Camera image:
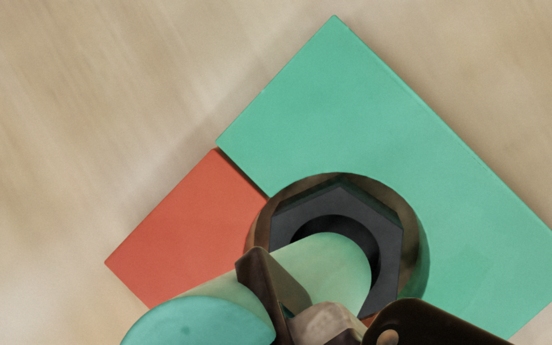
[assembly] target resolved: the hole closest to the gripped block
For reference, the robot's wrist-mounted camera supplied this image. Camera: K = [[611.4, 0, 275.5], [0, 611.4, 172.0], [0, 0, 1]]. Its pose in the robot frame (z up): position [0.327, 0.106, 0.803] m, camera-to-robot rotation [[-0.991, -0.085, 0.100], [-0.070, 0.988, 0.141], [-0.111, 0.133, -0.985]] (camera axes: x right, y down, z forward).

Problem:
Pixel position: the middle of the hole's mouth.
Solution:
[333, 260]
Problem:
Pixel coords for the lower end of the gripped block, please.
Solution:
[328, 275]
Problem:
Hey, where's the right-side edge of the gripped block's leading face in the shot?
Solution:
[371, 280]
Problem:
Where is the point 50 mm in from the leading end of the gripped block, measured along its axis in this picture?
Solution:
[305, 295]
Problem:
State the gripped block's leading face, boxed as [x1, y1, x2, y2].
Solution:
[286, 232, 371, 318]
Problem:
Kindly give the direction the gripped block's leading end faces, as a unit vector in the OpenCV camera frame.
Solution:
[0.24, 0.02, 0.97]
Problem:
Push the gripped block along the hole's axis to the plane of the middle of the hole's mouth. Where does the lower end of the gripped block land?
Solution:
[328, 270]
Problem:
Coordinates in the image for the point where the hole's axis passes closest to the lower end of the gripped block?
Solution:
[333, 264]
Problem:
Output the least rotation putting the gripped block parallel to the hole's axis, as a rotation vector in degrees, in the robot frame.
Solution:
[-8, -8, 0]
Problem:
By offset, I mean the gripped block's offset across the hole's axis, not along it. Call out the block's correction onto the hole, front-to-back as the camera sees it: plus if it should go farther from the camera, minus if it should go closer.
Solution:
-5 mm
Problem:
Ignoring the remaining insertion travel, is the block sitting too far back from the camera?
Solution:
Yes.
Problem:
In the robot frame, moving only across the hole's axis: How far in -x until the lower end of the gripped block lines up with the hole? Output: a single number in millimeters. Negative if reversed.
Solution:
2
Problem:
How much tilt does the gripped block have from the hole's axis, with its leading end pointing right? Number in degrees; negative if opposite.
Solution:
8.0
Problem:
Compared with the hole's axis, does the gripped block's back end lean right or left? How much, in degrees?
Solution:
Left, 8.0 deg
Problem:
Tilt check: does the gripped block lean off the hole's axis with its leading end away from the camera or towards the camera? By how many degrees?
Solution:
Away, 8.0 deg
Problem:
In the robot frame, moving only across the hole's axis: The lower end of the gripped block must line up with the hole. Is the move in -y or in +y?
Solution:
-y
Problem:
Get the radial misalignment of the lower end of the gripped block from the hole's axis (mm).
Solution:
5 mm
